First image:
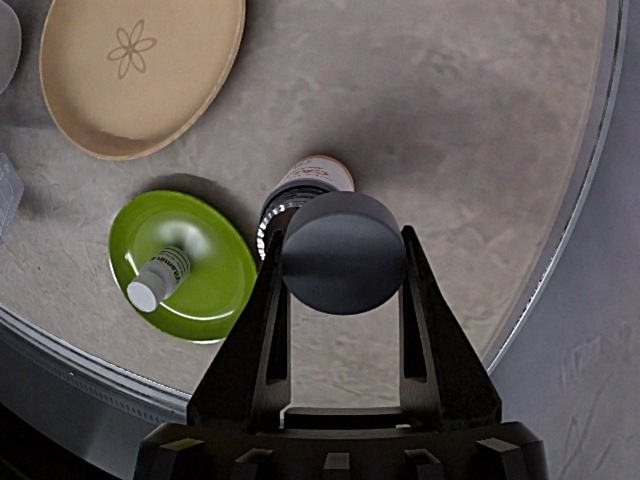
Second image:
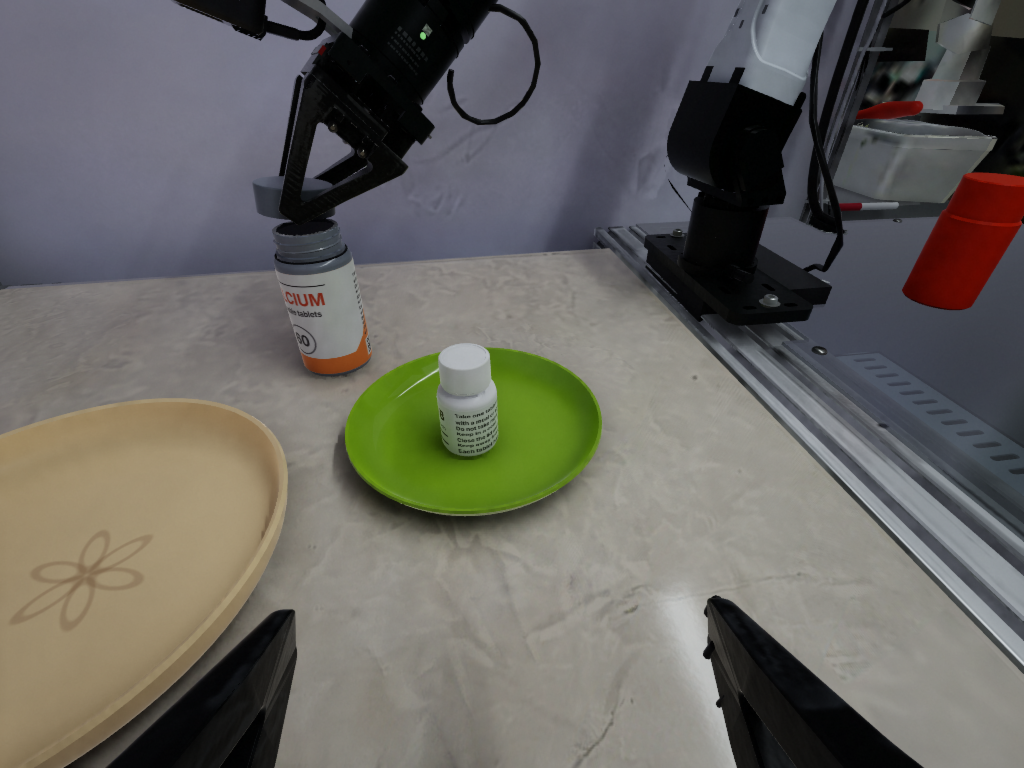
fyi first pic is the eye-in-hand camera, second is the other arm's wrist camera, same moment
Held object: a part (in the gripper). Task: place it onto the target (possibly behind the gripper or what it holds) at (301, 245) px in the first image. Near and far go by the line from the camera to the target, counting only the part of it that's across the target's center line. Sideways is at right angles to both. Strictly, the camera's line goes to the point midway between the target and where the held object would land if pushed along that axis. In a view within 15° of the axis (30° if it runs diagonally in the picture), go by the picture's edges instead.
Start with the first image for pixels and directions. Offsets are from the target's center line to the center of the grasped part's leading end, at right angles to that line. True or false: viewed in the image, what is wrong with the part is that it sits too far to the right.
True

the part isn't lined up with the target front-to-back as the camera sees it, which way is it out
forward, toward the camera

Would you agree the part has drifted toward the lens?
Yes

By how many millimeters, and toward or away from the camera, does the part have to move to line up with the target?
6.2 mm away from the camera.

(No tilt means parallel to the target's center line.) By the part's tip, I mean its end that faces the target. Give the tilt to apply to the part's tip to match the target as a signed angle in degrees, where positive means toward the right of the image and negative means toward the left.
+2°

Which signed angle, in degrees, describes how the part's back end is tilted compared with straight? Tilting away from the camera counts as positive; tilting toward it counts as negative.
+8°

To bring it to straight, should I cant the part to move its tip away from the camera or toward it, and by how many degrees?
Tip away from the camera, 8°
